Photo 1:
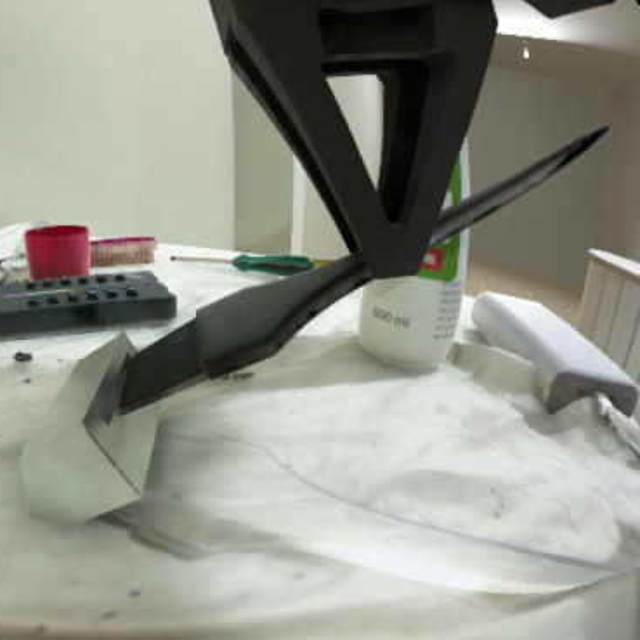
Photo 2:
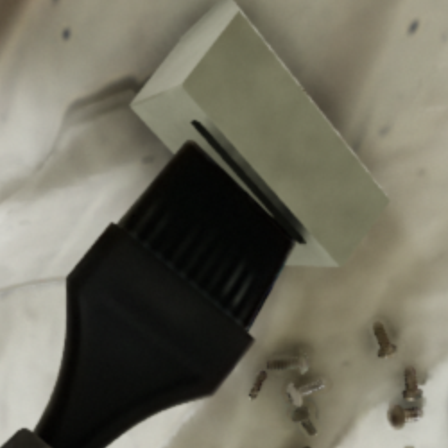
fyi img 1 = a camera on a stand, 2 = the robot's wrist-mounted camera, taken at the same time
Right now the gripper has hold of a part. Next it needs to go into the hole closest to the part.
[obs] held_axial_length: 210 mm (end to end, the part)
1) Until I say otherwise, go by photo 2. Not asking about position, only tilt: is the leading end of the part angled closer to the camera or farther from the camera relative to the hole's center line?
closer

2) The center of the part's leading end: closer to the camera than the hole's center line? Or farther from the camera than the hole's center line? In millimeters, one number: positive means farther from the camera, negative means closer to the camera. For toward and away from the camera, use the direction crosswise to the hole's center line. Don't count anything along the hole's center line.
0.2
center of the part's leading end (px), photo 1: [125, 382]
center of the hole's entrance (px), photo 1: [119, 385]
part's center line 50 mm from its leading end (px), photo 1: [268, 313]
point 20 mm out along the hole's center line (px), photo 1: [171, 355]
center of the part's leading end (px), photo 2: [246, 191]
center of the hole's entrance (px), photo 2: [250, 185]
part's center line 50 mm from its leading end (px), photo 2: [130, 348]
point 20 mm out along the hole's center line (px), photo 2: [205, 245]
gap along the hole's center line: 2.0 mm
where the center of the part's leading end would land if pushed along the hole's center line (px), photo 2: [250, 185]
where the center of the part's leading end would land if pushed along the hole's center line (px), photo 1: [120, 385]

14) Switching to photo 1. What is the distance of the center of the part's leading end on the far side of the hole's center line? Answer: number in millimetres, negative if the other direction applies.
0.2
